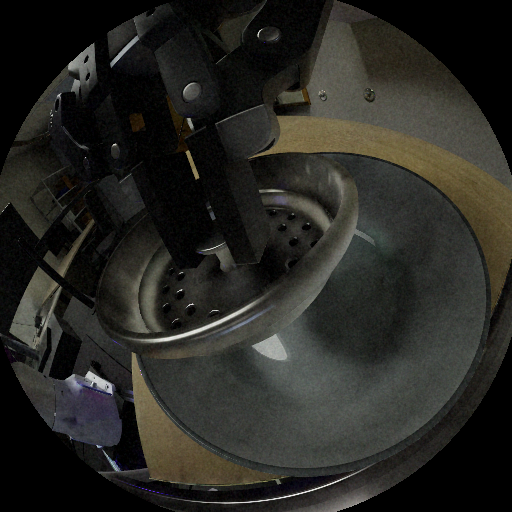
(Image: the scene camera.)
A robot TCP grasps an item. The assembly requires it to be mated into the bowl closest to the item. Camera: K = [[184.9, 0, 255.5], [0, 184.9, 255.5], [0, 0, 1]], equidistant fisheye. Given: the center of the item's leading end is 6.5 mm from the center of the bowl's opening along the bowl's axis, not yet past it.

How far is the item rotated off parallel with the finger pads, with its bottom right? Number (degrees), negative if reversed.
0

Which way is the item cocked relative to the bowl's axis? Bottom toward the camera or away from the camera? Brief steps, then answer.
If it were straight, the item would be seen about 47° from end-on
It's seen about 52° from end-on
Its rear end leans 52 - 47 = 5° away from the camera, so its bottom points toward the camera
=> toward

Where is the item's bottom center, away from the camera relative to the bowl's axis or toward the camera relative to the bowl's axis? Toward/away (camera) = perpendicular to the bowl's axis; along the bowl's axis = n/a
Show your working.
Bottom at (232, 262), bowl at (292, 224)
Gap along the axis ≈ 6.5 mm
Pushed straight in, it lands at (239, 272)
Its miss has a component of 23.9 px toward the camera
Scale that way ≈ 1.75 px/mm
Offset = 23.9 / 1.75 = 13.7 mm
=> toward

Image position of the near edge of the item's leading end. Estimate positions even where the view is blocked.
(247, 350)

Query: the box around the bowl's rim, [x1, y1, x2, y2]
[134, 153, 487, 469]

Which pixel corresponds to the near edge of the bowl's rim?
(401, 446)

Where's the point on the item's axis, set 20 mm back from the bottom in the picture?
(205, 215)

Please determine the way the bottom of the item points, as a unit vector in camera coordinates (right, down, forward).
[0.33, 0.70, 0.64]

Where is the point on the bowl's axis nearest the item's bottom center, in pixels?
(289, 213)
